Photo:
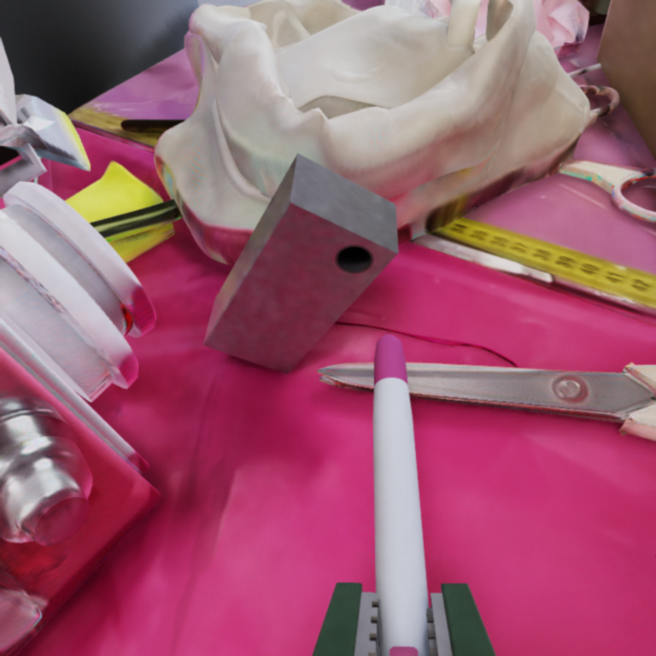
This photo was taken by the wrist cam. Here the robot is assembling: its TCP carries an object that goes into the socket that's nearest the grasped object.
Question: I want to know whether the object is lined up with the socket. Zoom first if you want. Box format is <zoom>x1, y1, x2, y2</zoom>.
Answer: <zoom>230, 170, 530, 470</zoom>
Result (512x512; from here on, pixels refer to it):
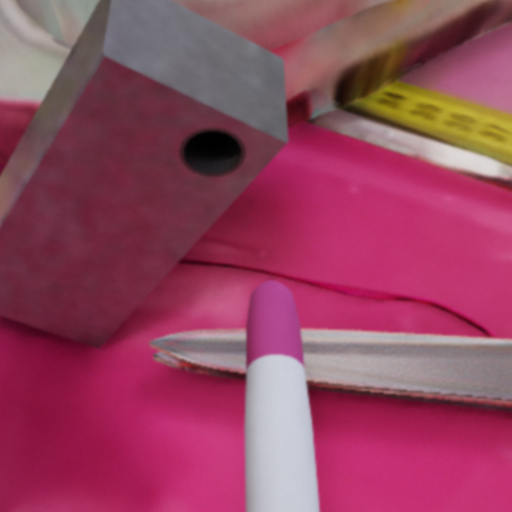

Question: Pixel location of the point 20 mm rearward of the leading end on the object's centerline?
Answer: (276, 390)

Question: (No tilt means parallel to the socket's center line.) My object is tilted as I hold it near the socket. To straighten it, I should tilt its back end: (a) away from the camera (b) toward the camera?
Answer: a

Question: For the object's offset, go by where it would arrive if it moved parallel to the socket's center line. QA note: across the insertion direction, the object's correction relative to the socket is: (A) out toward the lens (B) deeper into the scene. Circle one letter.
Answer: A

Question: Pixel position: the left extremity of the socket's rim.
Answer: (183, 153)

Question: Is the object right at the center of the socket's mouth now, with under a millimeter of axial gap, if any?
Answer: No

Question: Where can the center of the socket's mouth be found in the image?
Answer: (212, 153)

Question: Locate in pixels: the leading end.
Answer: (271, 289)

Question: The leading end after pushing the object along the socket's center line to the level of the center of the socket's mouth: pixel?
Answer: (267, 172)

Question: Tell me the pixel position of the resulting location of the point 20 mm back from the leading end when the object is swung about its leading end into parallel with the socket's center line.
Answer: (274, 399)

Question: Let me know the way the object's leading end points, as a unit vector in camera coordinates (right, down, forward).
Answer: [0.05, -0.70, 0.72]

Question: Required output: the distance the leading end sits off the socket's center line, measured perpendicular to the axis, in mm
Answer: 10.8
